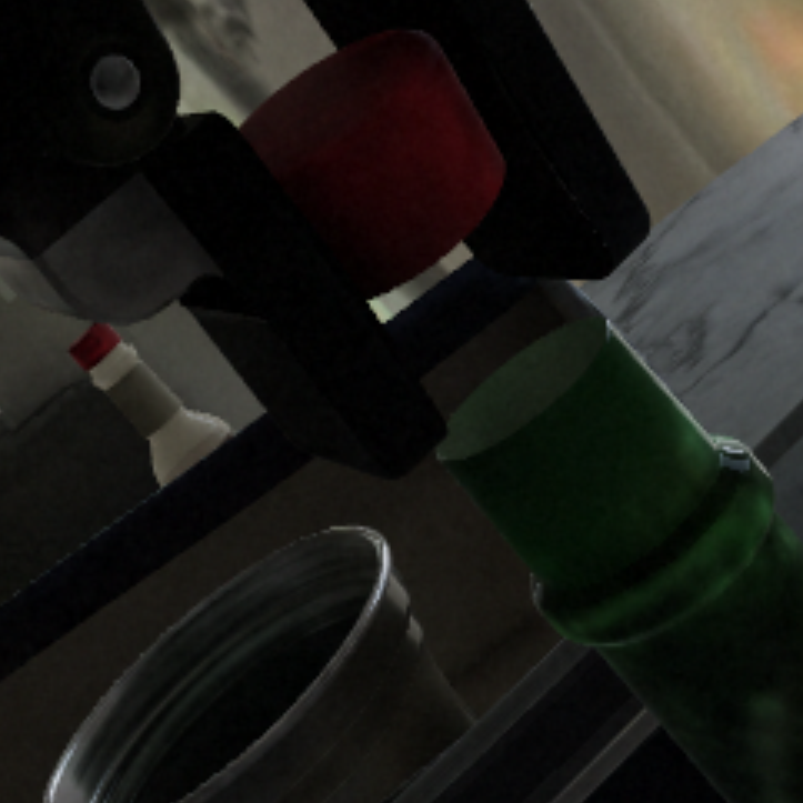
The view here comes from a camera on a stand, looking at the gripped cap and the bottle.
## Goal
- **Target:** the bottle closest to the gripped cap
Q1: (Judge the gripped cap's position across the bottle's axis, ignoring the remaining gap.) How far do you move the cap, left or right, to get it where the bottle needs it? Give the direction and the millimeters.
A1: 0.7 mm left
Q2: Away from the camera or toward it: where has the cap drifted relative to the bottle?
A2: Toward it
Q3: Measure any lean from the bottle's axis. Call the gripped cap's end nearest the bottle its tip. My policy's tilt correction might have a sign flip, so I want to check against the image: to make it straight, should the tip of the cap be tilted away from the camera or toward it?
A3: The tip should be tilted toward the camera.
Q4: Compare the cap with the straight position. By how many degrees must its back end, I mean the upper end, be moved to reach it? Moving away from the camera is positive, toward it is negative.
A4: +16°
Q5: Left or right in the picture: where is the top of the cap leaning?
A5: Right
